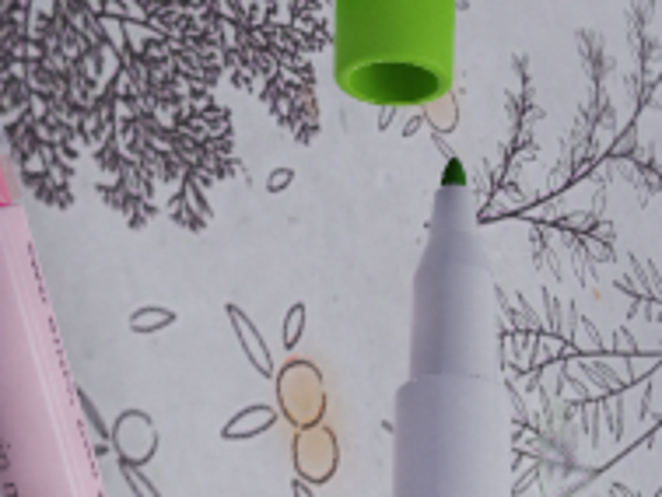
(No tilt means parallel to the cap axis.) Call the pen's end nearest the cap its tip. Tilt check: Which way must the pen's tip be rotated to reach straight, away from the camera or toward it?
The tip must be rotated 7.3° toward the camera.
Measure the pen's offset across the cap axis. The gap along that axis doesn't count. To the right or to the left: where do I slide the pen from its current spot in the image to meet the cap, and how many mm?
To the left, 5.8 mm
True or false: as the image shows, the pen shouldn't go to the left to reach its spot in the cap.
False
